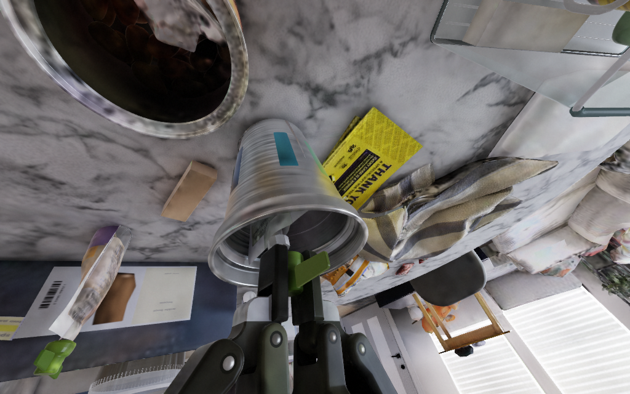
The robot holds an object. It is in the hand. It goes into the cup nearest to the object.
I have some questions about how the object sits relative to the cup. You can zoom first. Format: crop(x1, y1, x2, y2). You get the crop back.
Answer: crop(110, 30, 450, 370)
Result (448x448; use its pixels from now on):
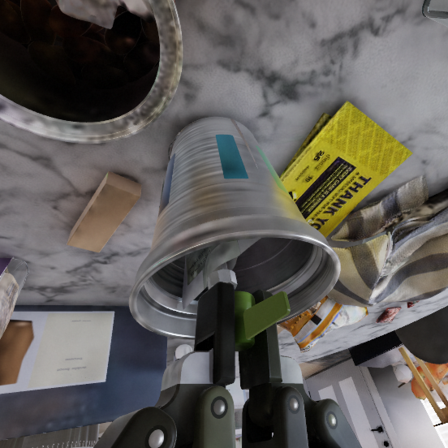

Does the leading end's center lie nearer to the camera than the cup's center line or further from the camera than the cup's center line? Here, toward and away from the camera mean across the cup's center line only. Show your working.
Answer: Leading end at x=234, y=297, cup at x=243, y=297
Gap along the axis ≈ 2.1 mm
Pushed straight in, it lands at x=233, y=293
Its miss has a component of 6.2 px nearer to the camera
Scale that way ≈ 1.01 px/mm
Offset = 6.2 / 1.01 = 6.1 mm
Answer: nearer

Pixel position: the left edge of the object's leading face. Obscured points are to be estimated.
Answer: x=215, y=300

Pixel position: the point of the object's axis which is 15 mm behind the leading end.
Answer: x=237, y=330

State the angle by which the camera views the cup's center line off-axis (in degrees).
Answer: 63

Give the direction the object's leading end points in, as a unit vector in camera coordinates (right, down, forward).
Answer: [-0.17, -0.76, 0.63]
